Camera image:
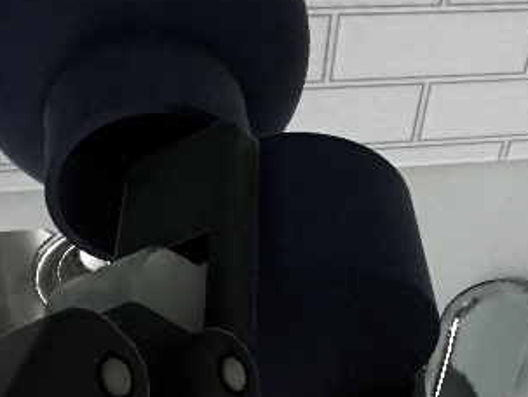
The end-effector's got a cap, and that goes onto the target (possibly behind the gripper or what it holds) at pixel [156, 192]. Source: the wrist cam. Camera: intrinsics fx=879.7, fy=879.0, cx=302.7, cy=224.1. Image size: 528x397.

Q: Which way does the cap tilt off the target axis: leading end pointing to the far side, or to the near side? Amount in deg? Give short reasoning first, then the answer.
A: Leading end at (287, 220)
20 mm back along its center line: (298, 318)
If it were straight, that would be at (312, 306)
The difference has a component of 10.2 px to the far side
At about 4.25 px/mm, that's 10.2 / 4.25 = 2.4 mm
Its back end leans asin(2.4 / 20) = 7° that way, so its leading end points to the near side
Final answer: 7 deg to the near side
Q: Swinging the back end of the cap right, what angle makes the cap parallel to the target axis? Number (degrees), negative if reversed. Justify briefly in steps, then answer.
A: Leading end at (287, 220)
20 mm back along its center line: (298, 318)
If it were straight, that would be at (312, 306)
The difference has a component of 14.6 px left
At about 6.46 px/mm, that's 14.6 / 6.46 = 2.3 mm
Its back end leans asin(2.3 / 20) = 7° that way, so its leading end points right
Final answer: 7
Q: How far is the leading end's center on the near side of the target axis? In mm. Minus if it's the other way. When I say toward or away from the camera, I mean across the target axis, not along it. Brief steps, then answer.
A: Leading end at (287, 220), target at (156, 192)
Gap along the axis ≈ 8.1 mm
Pushed straight on, it lands at (278, 189)
Its miss has a component of 22.7 px to the far side
Scale that way ≈ 4.39 px/mm
Offset = 22.7 / 4.39 = 5.2 mm
Final answer: -5.2
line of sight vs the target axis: 40 deg
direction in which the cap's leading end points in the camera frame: [-0.10, -0.76, 0.64]
